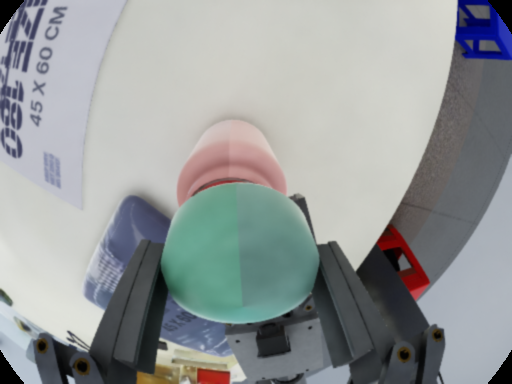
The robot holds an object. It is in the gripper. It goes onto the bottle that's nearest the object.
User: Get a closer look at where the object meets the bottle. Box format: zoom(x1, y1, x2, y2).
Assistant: zoom(160, 170, 370, 380)
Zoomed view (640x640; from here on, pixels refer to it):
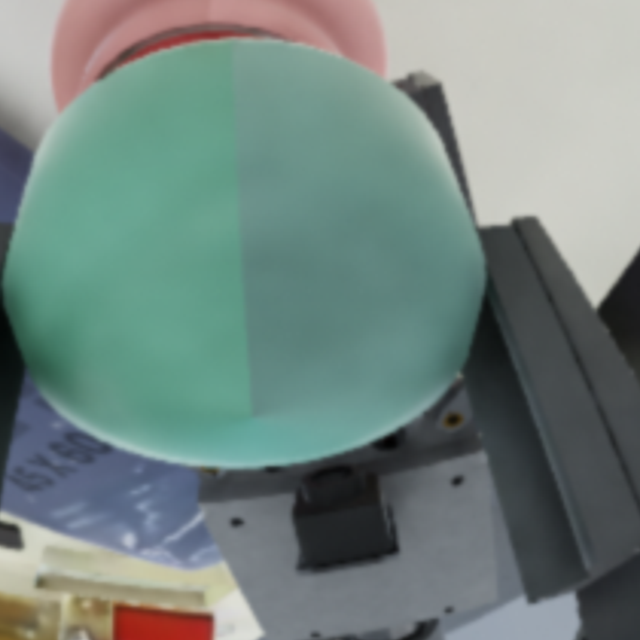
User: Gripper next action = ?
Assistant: Move the object 0.0042 m left and 0.0039 m toward the camera. Then slide it straight on.
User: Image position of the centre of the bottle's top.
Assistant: (217, 145)
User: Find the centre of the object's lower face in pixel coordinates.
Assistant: (240, 213)
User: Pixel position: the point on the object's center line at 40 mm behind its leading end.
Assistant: (252, 412)
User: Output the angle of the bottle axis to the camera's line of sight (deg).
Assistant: 36°
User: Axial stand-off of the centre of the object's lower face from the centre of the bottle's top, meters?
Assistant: 0.0152 m
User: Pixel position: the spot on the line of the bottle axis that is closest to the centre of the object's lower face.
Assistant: (216, 197)
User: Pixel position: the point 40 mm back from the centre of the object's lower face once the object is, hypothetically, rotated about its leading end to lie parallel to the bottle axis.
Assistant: (251, 411)
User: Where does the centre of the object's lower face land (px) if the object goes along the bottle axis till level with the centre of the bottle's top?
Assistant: (238, 161)
